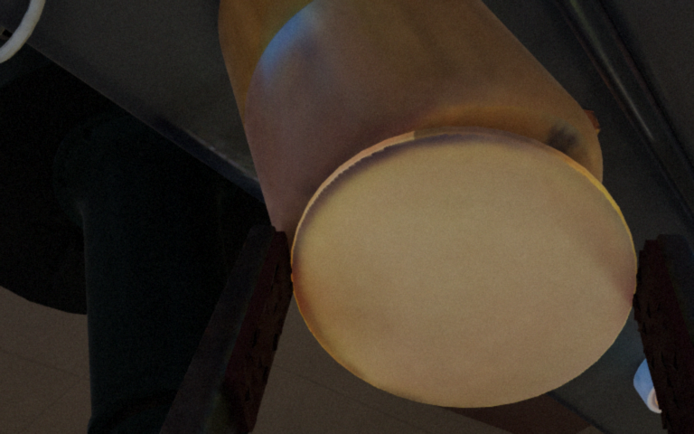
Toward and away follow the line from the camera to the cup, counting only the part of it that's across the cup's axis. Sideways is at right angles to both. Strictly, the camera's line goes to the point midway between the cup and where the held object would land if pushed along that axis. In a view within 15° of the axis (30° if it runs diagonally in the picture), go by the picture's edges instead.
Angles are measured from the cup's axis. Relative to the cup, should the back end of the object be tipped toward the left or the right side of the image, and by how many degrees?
Toward the right side, 16 degrees
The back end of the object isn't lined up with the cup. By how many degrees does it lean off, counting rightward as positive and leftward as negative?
-16°
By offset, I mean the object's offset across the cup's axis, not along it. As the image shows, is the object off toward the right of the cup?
No
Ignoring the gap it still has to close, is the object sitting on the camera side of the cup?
Yes
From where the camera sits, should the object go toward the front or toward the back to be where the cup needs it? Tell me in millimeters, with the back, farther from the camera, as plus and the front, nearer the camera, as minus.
+12.3 mm
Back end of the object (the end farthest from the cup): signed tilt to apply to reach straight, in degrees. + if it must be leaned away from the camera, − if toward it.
21°
